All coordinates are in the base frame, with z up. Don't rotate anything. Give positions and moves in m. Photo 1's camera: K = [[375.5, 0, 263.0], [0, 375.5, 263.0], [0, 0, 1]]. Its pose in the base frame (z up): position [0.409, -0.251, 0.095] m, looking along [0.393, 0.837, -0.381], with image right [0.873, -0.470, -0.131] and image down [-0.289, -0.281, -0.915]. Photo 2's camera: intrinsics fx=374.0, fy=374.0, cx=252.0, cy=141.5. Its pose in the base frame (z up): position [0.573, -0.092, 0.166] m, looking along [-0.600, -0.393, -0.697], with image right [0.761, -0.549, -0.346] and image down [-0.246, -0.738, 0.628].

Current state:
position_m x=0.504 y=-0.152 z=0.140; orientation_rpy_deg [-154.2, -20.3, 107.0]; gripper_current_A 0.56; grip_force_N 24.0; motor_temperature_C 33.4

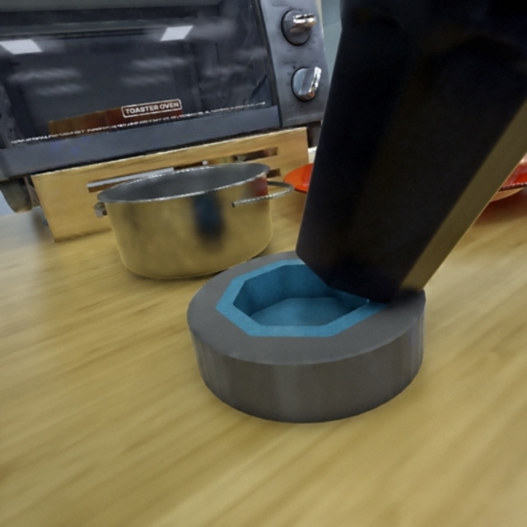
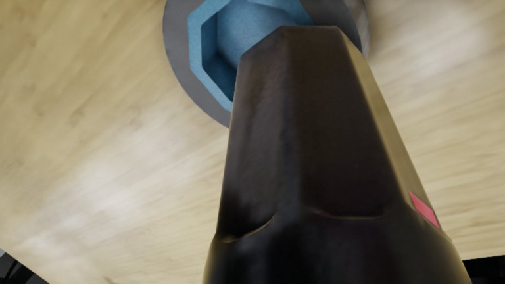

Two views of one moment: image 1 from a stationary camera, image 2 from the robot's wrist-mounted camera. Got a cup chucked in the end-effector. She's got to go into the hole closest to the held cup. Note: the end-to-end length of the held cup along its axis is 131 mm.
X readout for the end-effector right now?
0.504 m
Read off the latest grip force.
24.0 N
